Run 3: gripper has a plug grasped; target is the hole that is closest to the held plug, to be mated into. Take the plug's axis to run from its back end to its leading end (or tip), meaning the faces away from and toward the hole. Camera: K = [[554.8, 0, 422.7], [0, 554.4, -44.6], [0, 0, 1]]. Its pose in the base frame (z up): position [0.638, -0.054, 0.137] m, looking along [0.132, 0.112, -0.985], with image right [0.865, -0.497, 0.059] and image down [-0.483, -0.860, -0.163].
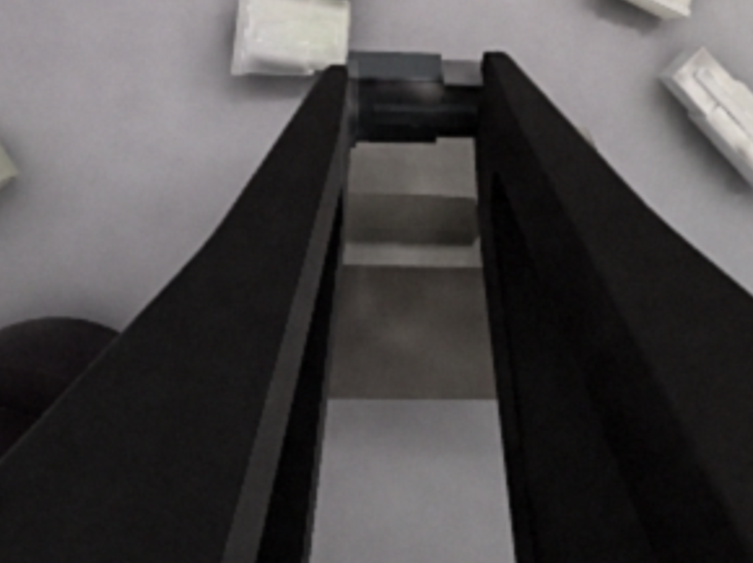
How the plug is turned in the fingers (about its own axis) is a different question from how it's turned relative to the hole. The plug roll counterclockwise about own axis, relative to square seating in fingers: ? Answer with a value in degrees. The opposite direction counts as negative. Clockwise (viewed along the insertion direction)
0
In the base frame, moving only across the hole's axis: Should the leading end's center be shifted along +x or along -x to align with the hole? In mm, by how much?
0.0 mm
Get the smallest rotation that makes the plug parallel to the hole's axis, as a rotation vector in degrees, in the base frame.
[-6, 4, 0]
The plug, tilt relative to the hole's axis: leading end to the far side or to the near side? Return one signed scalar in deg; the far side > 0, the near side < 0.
+7
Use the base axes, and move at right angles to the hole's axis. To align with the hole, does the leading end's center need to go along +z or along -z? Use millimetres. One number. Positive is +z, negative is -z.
+0.4
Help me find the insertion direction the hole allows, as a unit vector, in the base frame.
[-0.46, -0.73, -0.50]
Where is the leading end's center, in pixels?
(412, 132)
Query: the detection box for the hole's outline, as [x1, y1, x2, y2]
[329, 192, 483, 246]
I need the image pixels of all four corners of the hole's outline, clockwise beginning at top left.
(337, 192), (475, 195), (483, 246), (329, 243)
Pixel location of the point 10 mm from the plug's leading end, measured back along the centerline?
(416, 78)
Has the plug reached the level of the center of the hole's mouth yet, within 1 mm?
no
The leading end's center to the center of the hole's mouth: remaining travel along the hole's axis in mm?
15.7 mm
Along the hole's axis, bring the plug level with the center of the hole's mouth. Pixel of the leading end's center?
(406, 216)
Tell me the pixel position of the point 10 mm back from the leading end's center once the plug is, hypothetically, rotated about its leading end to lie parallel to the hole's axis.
(416, 72)
